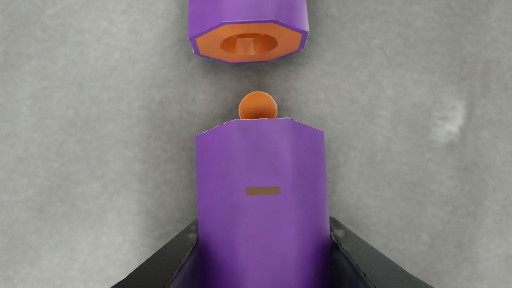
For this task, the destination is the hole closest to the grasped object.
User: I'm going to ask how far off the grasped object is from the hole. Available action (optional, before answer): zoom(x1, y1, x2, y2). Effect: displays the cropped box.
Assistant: zoom(150, 0, 400, 250)
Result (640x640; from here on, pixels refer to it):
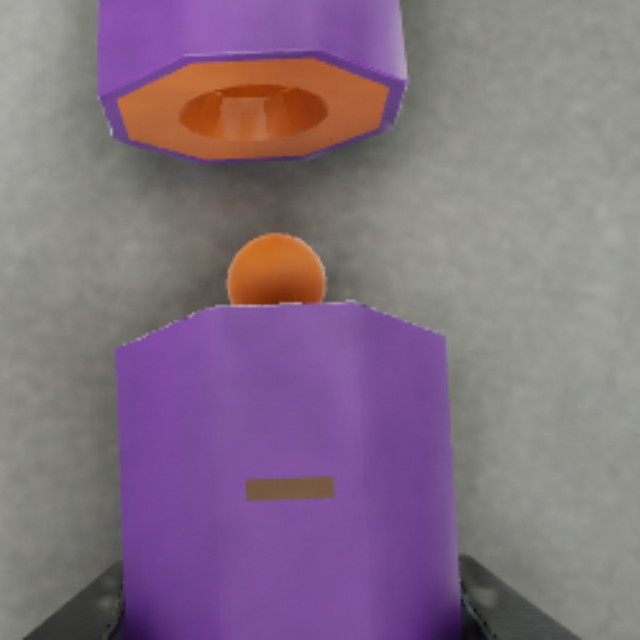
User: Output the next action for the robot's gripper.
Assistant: Tilt the grasped object's back end 11.2° away from the camera, pivoting on its leading end. Move the grasped object 1.6 mm left. Then push it straight in.
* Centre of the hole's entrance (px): [253, 113]
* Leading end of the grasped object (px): [274, 239]
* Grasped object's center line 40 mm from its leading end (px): [291, 595]
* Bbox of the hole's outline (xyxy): [181, 85, 325, 137]
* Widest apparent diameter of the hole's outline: 144 px
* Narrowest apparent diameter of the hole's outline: 51 px
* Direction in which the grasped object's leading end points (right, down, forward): [-0.04, -0.94, 0.34]
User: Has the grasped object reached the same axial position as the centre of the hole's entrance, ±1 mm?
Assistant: No
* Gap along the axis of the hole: 15.2 mm
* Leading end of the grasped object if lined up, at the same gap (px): [260, 241]
